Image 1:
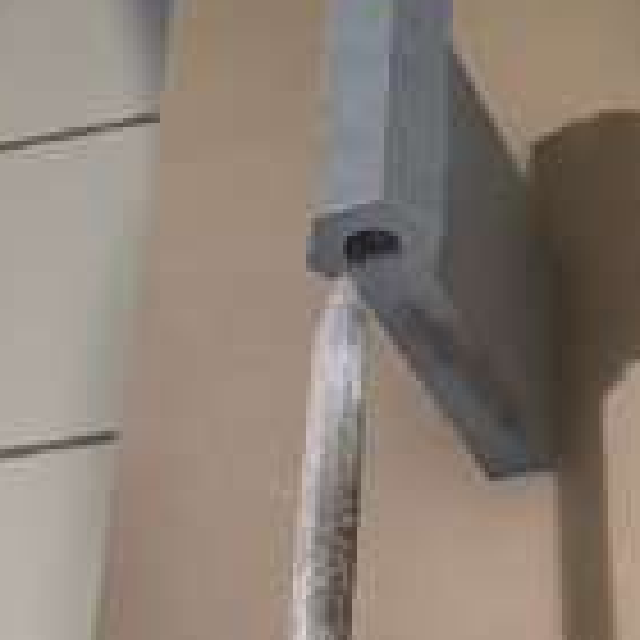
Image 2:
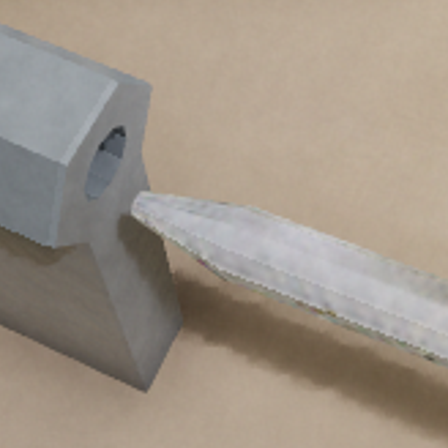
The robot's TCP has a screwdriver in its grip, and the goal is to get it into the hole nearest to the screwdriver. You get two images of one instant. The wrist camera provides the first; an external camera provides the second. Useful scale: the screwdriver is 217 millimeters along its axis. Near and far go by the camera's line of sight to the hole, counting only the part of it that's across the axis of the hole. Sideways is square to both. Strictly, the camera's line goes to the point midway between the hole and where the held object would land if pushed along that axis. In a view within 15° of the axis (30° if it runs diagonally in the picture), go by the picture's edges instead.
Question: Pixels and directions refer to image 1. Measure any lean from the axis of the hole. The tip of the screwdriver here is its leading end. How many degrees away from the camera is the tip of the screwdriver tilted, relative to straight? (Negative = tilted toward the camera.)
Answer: 3.0°
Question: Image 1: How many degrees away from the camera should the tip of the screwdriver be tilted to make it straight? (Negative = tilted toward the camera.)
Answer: -3.0°
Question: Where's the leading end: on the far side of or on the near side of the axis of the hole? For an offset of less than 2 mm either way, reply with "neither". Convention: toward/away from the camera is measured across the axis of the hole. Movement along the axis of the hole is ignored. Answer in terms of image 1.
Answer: neither
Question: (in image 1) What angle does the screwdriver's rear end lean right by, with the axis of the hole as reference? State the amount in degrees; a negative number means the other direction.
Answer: -0.2
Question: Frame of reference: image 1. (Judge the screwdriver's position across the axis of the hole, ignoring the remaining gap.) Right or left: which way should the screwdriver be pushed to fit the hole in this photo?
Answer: It should be pushed to the right.
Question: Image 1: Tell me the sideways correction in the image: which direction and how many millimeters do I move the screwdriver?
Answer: Right, 2.5 mm
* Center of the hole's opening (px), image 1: (373, 249)
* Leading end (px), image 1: (346, 281)
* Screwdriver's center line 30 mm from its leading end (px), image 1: (329, 513)
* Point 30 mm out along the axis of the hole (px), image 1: (359, 486)
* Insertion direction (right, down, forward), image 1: [0.06, -0.80, 0.60]
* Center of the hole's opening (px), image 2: (105, 163)
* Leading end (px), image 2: (137, 204)
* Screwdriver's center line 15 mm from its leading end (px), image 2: (314, 271)
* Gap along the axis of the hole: 4.4 mm
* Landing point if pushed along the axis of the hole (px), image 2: (88, 183)
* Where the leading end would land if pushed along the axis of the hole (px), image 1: (349, 249)
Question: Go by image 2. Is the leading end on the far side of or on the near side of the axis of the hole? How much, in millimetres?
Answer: Near side, 1.7 mm
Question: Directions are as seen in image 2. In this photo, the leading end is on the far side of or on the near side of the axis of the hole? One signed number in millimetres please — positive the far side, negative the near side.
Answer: -1.7
